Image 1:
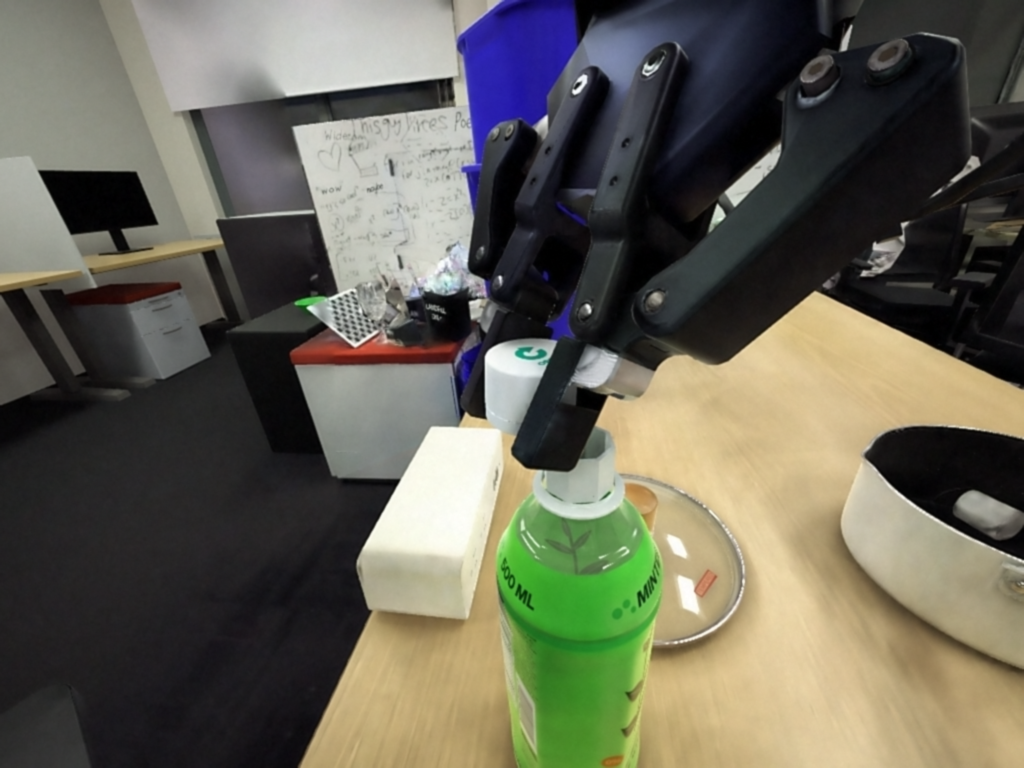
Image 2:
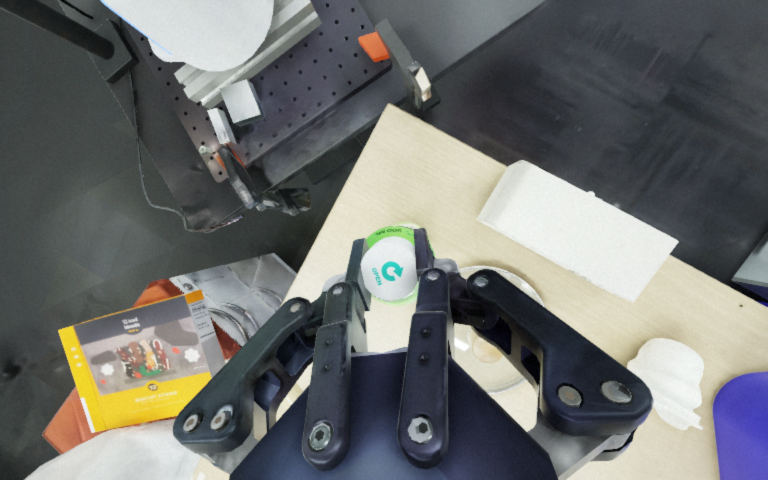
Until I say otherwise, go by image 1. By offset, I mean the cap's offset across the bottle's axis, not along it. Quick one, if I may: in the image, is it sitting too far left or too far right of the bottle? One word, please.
left
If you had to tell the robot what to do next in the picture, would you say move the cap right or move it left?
I'd say move it right.
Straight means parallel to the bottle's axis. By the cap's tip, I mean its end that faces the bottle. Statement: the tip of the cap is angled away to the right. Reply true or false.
false
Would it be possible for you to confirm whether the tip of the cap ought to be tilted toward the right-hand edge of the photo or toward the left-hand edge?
It ought to be tilted toward the right-hand edge.
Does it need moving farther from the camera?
Yes.
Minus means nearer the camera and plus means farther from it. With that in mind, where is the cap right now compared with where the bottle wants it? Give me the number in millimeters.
-1.9 mm
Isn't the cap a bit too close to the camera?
Yes
